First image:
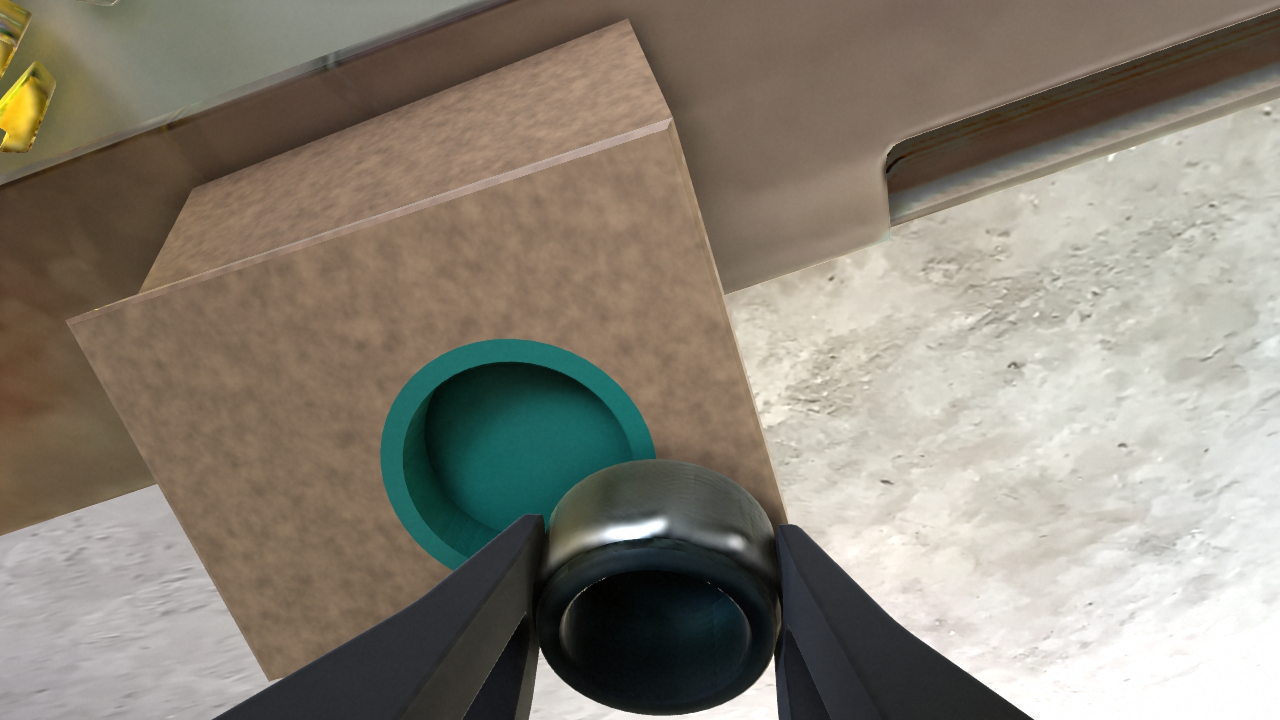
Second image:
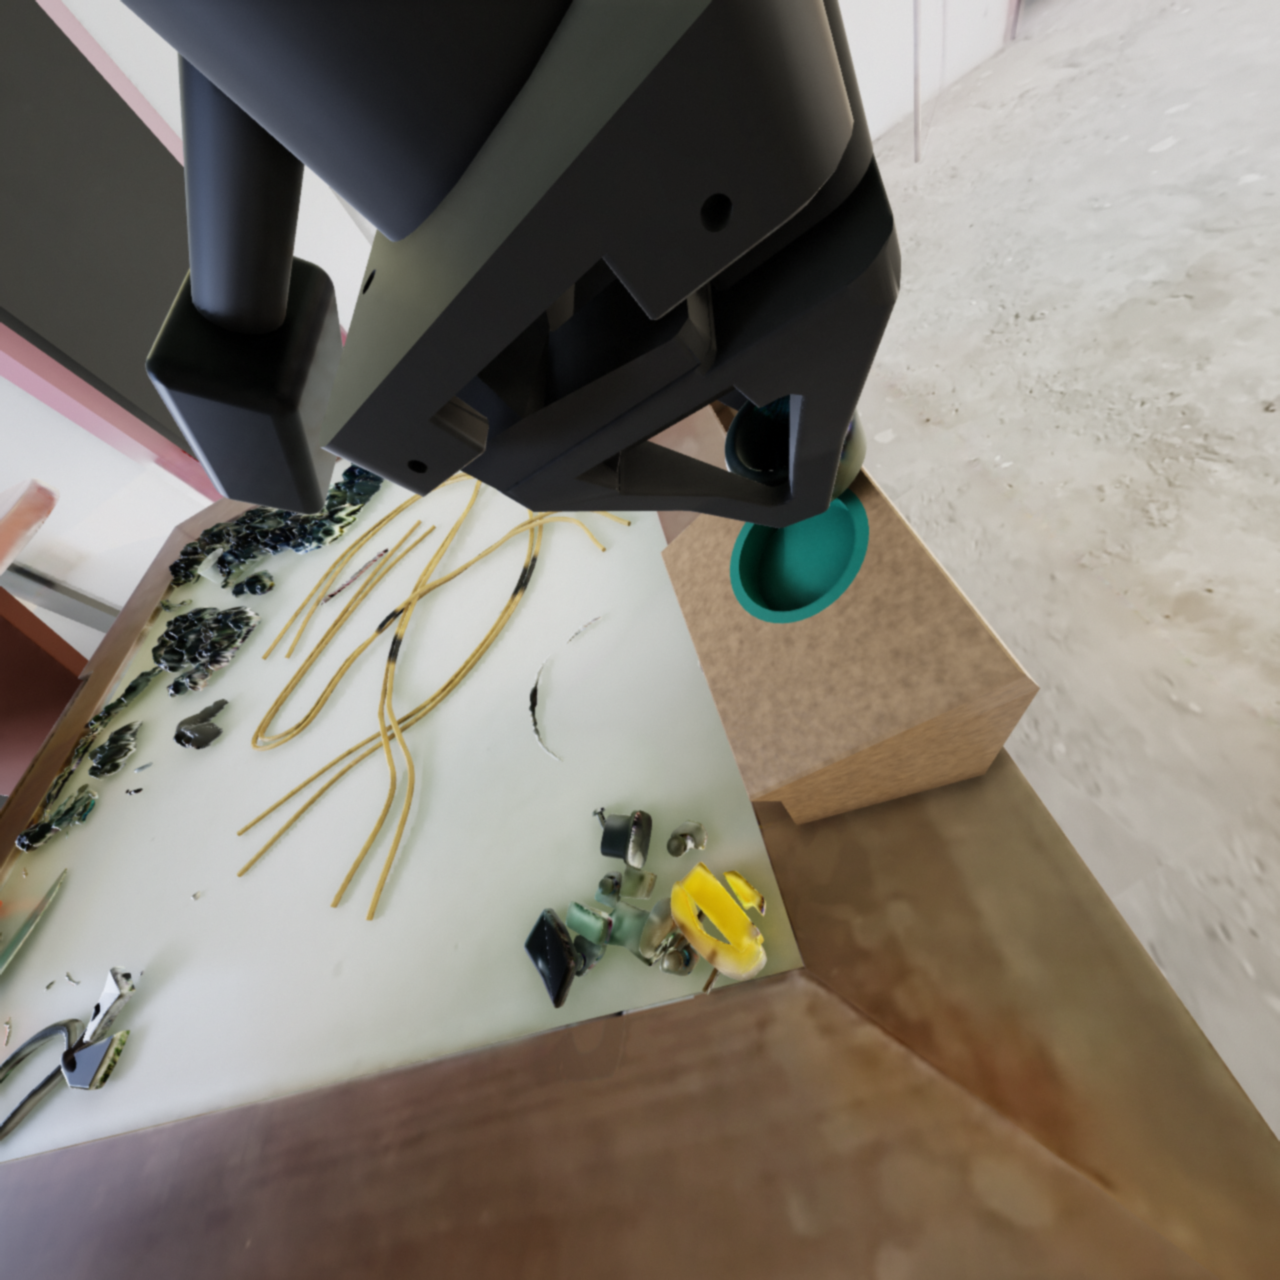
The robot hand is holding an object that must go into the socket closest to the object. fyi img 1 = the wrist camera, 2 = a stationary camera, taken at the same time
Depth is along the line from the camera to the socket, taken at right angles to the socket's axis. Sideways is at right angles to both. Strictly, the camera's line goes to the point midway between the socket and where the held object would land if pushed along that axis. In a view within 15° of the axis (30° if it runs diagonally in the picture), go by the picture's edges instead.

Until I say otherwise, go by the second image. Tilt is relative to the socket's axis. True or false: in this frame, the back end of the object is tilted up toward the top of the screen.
True
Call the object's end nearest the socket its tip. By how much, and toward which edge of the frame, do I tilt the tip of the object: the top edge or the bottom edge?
9° toward the top edge
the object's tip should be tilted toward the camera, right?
yes
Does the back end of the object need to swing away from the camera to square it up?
Yes
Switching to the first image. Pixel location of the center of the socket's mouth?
(518, 472)
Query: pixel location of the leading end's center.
(659, 547)
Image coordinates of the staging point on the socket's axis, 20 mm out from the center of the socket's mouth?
(487, 541)
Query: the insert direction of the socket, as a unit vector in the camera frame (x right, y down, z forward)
[0.06, -0.32, 0.94]
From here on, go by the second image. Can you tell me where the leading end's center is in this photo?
(801, 463)
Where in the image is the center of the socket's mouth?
(791, 550)
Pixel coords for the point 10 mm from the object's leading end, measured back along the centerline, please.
(789, 443)
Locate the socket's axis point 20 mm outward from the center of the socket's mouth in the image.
(753, 525)
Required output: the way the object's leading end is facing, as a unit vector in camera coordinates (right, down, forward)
[0.59, 0.26, 0.77]
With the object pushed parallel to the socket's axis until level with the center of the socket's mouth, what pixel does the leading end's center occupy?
(810, 471)
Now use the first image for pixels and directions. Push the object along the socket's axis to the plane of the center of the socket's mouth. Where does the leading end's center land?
(661, 529)
